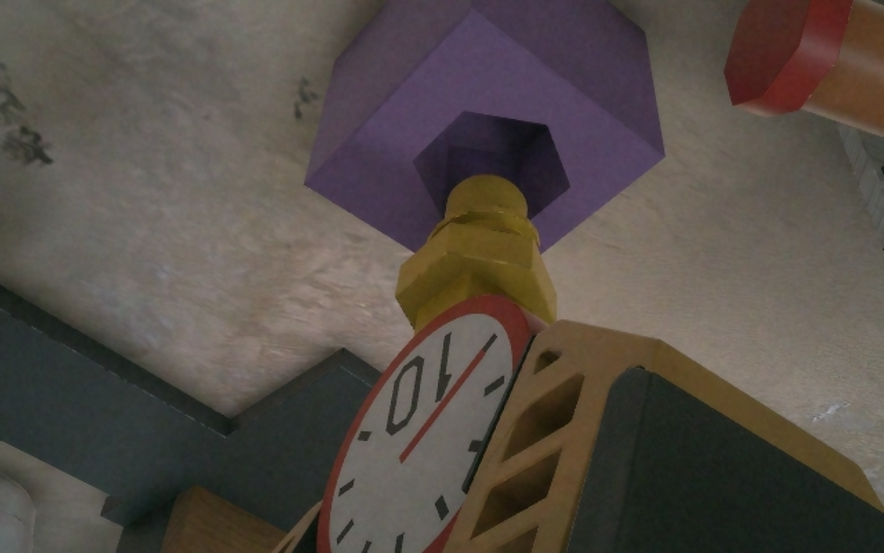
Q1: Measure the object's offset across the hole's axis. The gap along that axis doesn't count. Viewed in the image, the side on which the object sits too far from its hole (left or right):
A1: Left
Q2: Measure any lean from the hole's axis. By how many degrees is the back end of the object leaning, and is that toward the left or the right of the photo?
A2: 2°, toward the left.
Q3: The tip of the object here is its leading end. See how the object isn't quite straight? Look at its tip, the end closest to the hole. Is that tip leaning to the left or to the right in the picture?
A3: Right
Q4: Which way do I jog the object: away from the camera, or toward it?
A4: toward
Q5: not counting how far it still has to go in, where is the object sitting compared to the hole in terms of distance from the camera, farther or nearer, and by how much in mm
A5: farther, 5.0 mm
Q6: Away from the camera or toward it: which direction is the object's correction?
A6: Toward the camera.
